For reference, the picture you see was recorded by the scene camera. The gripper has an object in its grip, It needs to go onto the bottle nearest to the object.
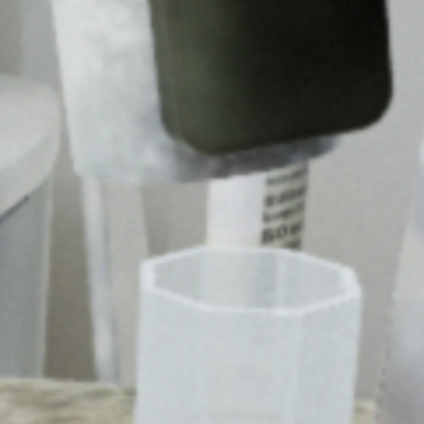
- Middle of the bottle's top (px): [248, 276]
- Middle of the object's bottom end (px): [208, 150]
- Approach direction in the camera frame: [-0.03, 0.94, 0.35]
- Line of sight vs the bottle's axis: 73°
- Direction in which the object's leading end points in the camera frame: [0.13, 0.94, 0.32]
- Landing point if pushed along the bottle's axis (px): [203, 243]
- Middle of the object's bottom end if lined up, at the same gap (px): [255, 178]

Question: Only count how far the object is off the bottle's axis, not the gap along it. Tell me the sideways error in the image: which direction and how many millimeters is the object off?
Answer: Left, 5 mm

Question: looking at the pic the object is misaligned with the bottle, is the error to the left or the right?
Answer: to the left

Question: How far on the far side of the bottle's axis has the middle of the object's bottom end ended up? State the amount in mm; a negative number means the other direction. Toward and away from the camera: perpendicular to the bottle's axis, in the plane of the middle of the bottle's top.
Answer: 11

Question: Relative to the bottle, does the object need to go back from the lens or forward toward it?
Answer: Forward toward the lens, 11 mm.

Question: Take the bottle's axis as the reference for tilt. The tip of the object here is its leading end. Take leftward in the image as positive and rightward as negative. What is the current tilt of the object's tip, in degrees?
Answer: -9°

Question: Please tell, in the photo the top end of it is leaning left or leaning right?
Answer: left
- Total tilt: 9°
